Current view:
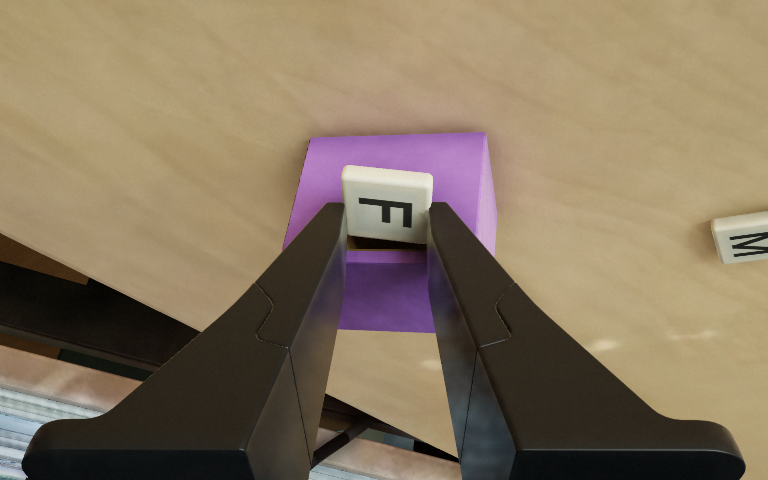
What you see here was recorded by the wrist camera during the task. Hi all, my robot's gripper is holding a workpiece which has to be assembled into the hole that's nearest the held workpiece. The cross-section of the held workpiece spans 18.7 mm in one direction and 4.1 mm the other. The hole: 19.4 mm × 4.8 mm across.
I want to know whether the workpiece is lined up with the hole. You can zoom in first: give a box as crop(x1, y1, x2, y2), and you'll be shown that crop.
crop(310, 150, 450, 290)
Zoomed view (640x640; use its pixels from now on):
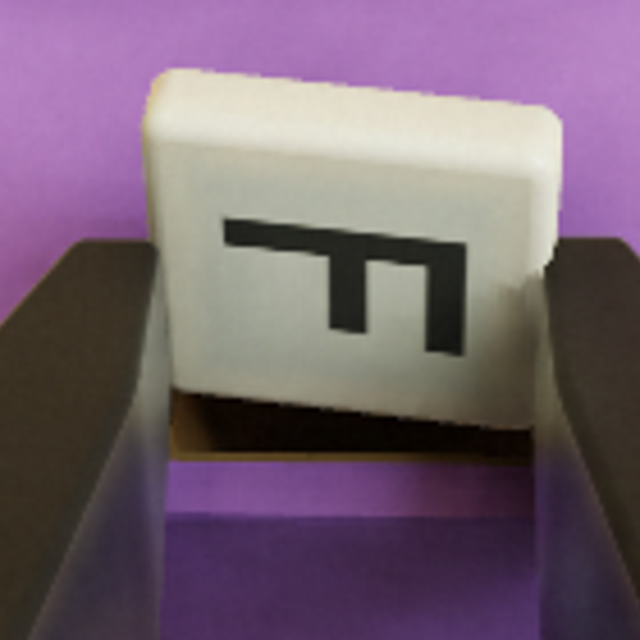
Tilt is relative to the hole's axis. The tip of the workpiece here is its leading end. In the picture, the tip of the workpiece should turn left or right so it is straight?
right
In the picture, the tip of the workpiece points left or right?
left
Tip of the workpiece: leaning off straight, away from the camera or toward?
Toward
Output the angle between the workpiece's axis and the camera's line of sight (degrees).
41
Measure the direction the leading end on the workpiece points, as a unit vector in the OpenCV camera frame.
[0.01, 0.65, 0.76]
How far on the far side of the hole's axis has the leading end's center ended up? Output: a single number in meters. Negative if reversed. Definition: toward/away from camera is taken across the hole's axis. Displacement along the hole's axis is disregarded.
-0.0005
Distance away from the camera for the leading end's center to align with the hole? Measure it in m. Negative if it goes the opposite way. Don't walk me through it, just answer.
0.0005
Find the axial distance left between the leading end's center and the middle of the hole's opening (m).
0.0029
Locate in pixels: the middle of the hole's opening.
[361, 412]
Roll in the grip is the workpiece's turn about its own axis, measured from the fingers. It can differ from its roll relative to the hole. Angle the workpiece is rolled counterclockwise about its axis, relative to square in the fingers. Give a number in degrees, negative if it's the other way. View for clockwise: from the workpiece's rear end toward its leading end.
-9
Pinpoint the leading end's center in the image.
[353, 386]
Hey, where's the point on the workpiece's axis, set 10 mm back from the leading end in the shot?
[352, 245]
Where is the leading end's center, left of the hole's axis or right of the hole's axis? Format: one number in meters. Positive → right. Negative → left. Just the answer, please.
0.0001
